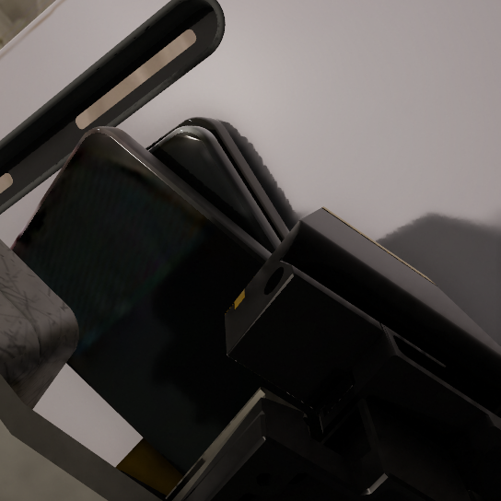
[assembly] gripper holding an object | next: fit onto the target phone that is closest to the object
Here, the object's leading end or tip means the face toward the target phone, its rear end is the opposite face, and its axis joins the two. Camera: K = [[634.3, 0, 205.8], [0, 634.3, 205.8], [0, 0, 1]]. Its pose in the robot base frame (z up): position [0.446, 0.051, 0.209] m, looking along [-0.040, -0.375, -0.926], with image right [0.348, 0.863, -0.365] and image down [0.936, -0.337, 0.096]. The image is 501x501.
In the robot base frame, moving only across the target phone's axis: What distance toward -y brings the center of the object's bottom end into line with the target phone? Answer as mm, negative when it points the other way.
2.3
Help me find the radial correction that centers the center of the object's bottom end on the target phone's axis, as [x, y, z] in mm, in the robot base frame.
[4.8, -2.3, 0.0]
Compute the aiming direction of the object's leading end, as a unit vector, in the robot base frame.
[-0.01, -0.02, -1.00]
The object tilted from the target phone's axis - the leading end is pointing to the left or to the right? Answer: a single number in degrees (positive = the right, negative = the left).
-1
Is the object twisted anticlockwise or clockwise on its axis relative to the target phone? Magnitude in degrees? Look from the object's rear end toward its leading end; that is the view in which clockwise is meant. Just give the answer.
19° anticlockwise
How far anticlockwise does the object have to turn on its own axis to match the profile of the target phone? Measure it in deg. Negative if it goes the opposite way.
-19
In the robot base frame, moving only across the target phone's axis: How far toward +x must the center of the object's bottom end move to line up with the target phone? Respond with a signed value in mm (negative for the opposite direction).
4.8
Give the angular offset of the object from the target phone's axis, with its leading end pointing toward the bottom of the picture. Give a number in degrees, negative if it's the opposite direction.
0
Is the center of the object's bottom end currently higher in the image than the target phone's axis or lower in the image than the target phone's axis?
higher
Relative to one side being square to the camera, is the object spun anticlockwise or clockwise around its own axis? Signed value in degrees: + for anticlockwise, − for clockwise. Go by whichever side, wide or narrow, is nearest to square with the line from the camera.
5
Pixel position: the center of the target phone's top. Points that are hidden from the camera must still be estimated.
[229, 371]
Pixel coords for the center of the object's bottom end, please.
[227, 358]
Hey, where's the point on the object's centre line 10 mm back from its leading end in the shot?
[216, 369]
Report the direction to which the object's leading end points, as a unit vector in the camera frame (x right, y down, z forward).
[0.35, -0.10, 0.93]
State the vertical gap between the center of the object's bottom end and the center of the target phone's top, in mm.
3.3
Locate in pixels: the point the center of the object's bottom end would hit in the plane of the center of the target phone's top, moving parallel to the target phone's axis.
[230, 355]
